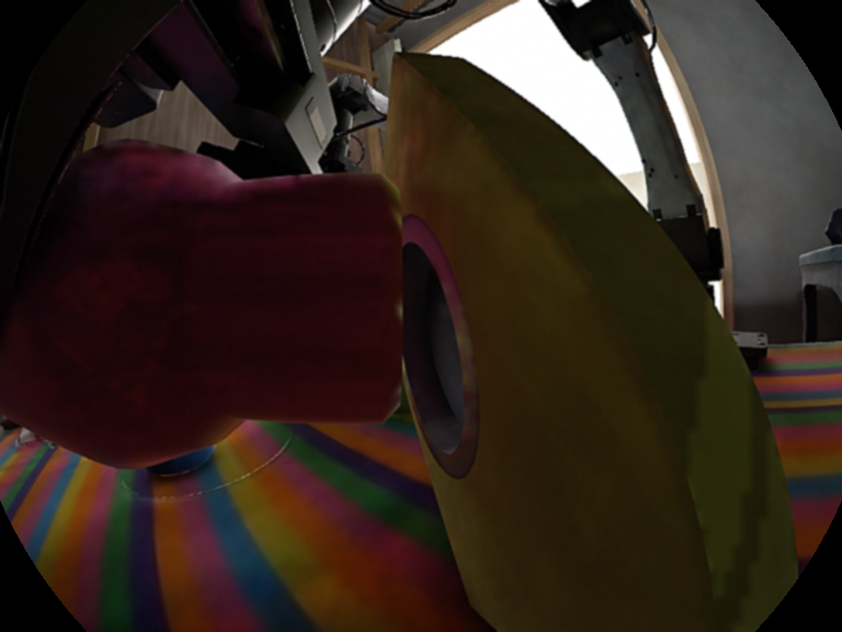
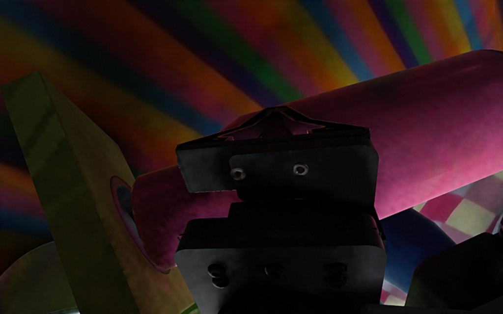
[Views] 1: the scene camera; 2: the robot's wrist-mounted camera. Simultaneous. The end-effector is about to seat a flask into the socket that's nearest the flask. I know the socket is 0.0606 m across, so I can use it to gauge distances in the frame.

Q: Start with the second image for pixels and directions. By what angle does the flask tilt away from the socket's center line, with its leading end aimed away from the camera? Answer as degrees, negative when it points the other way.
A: 1
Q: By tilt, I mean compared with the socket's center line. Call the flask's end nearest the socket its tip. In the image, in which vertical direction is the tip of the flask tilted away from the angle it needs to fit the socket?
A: Up
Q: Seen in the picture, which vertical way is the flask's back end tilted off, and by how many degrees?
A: Down, 12°
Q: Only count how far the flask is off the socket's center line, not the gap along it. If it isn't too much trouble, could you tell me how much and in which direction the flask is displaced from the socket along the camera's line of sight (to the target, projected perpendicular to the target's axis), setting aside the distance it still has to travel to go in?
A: 19 mm toward the camera
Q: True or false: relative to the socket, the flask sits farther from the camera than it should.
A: False
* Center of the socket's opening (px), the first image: (420, 349)
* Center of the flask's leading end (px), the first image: (396, 297)
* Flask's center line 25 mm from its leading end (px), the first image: (297, 299)
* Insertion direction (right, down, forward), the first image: [0.95, -0.16, 0.26]
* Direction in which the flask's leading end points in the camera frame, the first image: [0.99, -0.01, 0.11]
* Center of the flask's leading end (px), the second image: (147, 223)
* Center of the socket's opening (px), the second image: (142, 223)
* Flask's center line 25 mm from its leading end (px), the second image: (186, 210)
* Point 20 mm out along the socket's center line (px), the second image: (169, 208)
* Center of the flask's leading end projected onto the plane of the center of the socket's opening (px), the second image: (137, 229)
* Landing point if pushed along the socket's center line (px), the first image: (422, 294)
